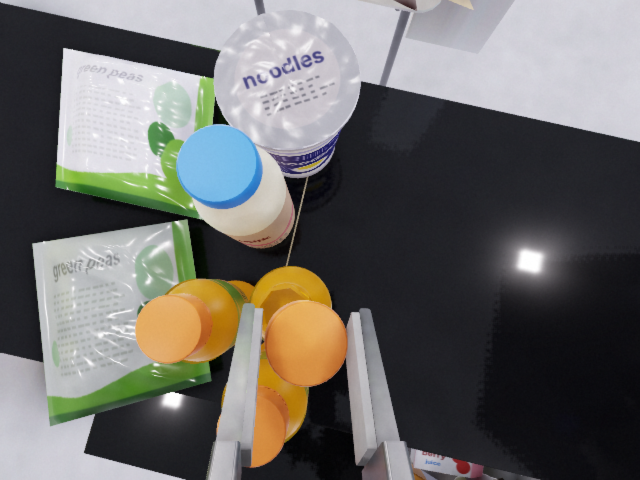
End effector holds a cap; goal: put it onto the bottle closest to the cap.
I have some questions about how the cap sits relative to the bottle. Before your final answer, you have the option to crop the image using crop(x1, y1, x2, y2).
crop(210, 240, 400, 430)
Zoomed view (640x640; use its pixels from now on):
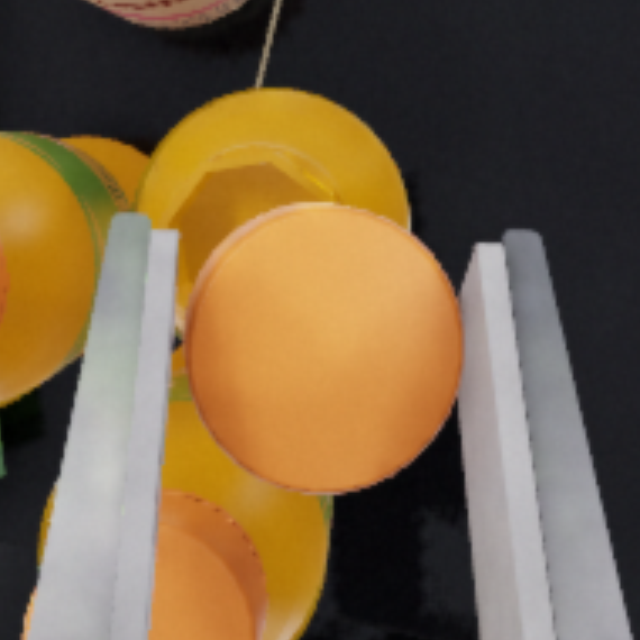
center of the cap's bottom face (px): (312, 332)
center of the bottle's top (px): (249, 244)
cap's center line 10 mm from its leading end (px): (321, 341)
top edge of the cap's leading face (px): (313, 202)
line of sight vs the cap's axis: 8°
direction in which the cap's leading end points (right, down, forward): [-0.14, 0.15, 0.98]

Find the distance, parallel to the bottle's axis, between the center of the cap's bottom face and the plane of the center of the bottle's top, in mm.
Unclear when looking along the axis: about 7 to 27 mm. A side view would settle it.
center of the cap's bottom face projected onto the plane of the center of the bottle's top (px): (318, 312)
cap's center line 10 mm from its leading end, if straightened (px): (309, 344)

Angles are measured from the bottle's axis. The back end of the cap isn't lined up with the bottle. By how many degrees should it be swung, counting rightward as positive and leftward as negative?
-8°

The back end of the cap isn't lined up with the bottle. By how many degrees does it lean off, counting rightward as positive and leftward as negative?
+8°

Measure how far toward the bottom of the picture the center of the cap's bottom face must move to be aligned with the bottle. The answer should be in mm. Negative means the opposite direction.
-9.4
